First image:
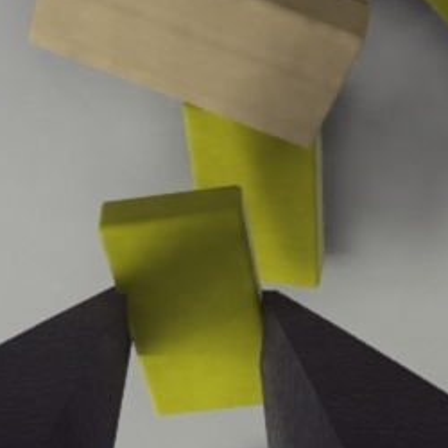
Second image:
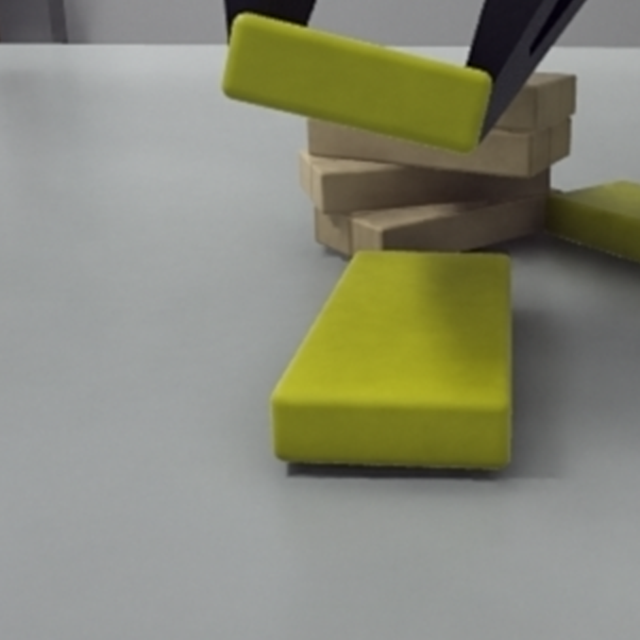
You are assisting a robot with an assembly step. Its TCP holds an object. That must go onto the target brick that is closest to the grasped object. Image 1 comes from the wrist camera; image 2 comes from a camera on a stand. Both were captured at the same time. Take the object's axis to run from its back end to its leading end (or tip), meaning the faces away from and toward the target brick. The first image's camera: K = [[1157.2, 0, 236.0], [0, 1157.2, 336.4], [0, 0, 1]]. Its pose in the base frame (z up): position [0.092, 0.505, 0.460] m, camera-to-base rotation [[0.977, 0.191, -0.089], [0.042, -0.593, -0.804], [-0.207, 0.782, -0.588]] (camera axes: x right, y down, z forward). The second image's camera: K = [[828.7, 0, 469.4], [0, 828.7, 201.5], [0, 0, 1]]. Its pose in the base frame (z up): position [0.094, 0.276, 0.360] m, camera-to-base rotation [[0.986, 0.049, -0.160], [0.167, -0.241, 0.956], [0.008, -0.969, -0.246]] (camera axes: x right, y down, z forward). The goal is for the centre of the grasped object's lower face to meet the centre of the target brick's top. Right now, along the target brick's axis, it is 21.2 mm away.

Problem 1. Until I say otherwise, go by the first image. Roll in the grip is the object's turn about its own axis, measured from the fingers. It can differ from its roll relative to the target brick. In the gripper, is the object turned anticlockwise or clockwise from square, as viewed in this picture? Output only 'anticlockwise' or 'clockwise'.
anticlockwise
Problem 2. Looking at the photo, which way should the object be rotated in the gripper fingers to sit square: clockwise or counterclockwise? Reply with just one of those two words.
clockwise
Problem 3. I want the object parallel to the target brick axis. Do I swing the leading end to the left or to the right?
Right
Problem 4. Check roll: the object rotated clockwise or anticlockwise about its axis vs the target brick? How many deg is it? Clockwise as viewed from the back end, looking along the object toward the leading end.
Anticlockwise, 7 degrees
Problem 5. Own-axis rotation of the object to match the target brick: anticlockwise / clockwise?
Clockwise
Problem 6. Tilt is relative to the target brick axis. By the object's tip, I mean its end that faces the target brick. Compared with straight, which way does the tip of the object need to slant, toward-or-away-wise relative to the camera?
Toward the camera
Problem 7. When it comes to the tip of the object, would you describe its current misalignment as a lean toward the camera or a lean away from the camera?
Away
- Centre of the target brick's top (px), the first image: (252, 205)
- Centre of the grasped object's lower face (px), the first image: (195, 293)
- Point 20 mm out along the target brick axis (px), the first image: (228, 294)
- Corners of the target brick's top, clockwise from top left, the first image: (179, 105), (316, 119), (315, 291), (200, 276)
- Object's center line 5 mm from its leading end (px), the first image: (195, 315)
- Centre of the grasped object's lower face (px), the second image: (364, 116)
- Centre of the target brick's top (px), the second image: (412, 307)
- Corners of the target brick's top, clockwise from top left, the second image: (354, 248), (514, 253), (505, 401), (256, 390)
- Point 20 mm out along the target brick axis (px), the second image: (410, 129)
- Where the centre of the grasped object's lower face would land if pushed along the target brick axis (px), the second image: (369, 304)
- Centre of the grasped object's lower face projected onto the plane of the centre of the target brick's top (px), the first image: (224, 199)
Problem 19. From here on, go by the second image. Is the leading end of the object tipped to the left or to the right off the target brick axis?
Left
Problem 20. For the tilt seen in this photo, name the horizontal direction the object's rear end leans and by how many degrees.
Right, 14°
